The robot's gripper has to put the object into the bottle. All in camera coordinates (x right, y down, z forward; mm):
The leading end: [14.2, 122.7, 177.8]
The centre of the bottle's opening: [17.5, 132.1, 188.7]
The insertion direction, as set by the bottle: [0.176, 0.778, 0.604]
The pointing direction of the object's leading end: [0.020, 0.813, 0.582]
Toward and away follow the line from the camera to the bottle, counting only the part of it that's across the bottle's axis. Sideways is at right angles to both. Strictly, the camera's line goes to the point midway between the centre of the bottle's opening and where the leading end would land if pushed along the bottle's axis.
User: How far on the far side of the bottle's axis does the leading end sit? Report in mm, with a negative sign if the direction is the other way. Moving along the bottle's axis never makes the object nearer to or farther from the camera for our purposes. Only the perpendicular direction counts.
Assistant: -2.5

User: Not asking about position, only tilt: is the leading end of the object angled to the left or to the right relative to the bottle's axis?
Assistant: left

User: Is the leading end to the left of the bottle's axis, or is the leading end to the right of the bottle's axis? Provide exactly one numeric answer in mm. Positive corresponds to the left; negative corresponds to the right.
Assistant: 1.6
